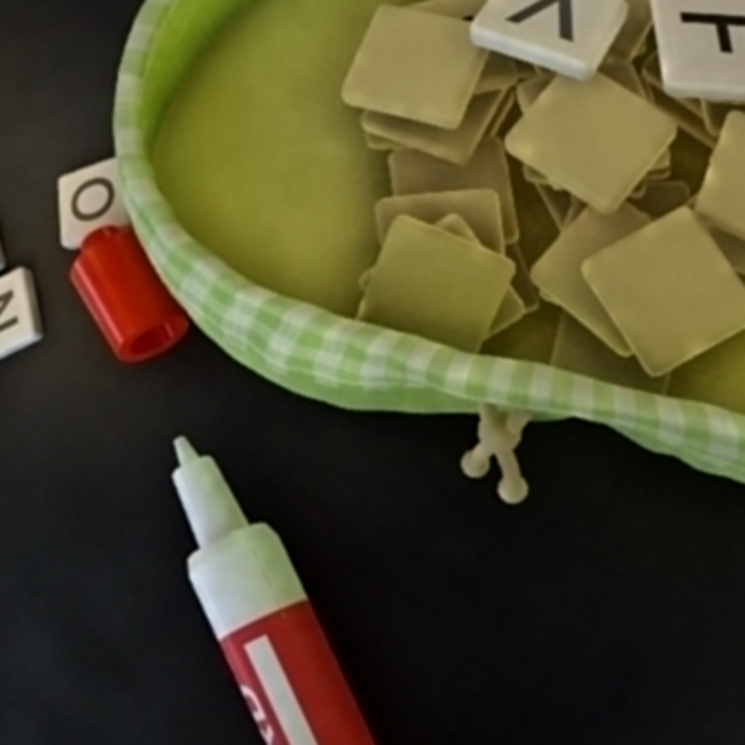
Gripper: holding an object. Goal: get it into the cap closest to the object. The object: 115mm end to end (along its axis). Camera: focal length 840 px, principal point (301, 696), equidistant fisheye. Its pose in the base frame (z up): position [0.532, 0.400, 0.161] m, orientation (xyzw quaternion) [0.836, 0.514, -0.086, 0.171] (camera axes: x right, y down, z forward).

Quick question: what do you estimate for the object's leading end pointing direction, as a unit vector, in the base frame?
[-1.00, 0.03, -0.02]
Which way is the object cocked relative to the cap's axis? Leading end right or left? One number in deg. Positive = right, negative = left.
+2.3
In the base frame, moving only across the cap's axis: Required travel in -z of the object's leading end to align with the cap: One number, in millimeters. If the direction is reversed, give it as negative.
+8.6
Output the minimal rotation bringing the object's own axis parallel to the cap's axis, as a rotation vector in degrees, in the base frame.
[0, 1, 2]
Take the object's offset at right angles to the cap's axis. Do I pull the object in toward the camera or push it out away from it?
Push it out away from the camera, 7.4 mm.
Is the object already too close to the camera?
Yes
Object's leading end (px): (179, 438)
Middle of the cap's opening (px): (153, 339)
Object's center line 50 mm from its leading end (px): (291, 679)
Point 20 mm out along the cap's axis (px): (196, 419)
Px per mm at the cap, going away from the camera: 2.0
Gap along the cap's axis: 24.2 mm
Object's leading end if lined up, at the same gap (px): (205, 437)
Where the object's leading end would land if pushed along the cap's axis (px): (126, 336)
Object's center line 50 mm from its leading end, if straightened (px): (300, 674)
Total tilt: 2.3 degrees
